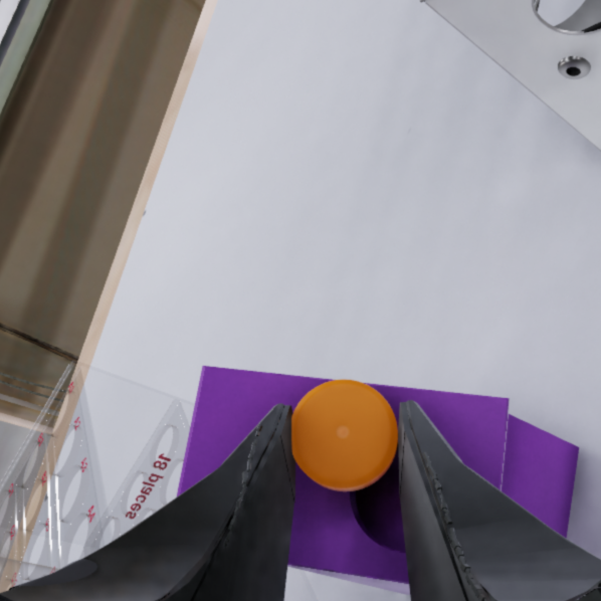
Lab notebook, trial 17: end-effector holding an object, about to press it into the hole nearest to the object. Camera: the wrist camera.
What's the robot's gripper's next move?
Swing the object's back end 8.3° left, pivoting on its leading end. Move the object 12.1 mm right and 10.4 mm down in the image. Then push it straight in.

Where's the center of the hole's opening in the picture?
(407, 491)

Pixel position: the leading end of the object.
(345, 438)

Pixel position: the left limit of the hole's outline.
(349, 491)

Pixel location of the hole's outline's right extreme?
(467, 490)

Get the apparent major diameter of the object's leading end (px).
104 px

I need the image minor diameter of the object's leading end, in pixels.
103 px

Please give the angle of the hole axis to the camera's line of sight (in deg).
7.8°

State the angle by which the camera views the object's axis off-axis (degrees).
7.2°

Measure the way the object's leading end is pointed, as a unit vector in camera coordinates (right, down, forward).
[0.03, 0.25, 0.97]

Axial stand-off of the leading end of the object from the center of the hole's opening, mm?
Hard to tell from nearly end-on: about 0 to 10 mm. A look from the side would help.

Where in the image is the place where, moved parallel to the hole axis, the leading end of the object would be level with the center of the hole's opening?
(348, 440)
